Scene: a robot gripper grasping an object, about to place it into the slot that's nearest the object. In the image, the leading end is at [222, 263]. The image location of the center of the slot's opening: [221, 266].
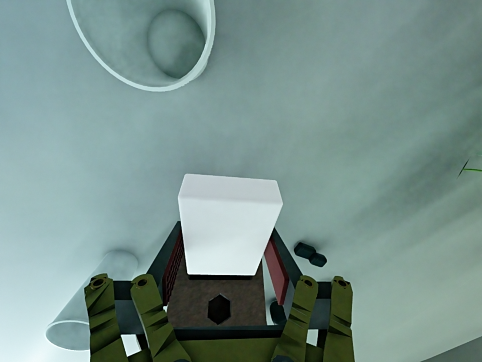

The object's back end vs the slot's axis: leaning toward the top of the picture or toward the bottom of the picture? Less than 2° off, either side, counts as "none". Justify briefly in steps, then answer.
Leading end at [222, 263]
50 mm back along its center line: [226, 235]
If it were straight, that would be at [226, 250]
The difference has a component of 16.0 px toward the top of the picture
At about 1.22 px/mm, that's 16.0 / 1.22 = 13.1 mm
Its back end leans asin(13.1 / 50) = 15° that way, so its leading end points toward the bottom of the picture
Answer: up
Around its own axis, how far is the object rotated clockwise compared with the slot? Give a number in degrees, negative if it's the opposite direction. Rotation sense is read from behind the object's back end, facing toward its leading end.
1
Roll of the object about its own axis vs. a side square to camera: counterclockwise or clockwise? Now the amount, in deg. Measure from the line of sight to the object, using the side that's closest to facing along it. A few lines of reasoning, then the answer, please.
Across its leading end, its midline runs from [189, 262] to [253, 263]
Square to the camera, that would run from [190, 259] to [254, 266]
So it's rolled about 5° counterclockwise
Answer: 5° counterclockwise
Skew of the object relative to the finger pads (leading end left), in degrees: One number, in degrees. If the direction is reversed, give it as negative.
0
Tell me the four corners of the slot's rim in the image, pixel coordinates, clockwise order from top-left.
[191, 253], [251, 254], [252, 280], [187, 279]
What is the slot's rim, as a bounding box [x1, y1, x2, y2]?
[187, 253, 252, 280]
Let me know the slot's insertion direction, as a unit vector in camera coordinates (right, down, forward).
[-0.14, 0.56, 0.81]
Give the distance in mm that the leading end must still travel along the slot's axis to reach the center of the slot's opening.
Can't tell exactly when looking along the axis: probably 2 to 25 mm. A look from the side would help.
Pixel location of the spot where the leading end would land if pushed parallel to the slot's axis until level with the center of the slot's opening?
[221, 266]
